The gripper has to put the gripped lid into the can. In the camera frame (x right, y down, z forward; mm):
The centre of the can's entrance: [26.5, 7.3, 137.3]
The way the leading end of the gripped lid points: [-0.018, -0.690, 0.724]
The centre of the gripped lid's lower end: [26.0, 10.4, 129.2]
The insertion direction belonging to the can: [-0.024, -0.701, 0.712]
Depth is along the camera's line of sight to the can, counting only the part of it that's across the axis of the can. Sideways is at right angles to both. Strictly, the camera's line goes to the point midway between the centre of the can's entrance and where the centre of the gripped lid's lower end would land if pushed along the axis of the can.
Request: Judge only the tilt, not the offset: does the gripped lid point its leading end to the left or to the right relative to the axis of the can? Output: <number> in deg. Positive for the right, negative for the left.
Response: 0.1
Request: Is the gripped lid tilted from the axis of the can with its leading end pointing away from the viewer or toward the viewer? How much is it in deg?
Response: 1.0° away
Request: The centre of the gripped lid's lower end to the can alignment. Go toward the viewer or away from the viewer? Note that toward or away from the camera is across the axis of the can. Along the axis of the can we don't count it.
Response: away
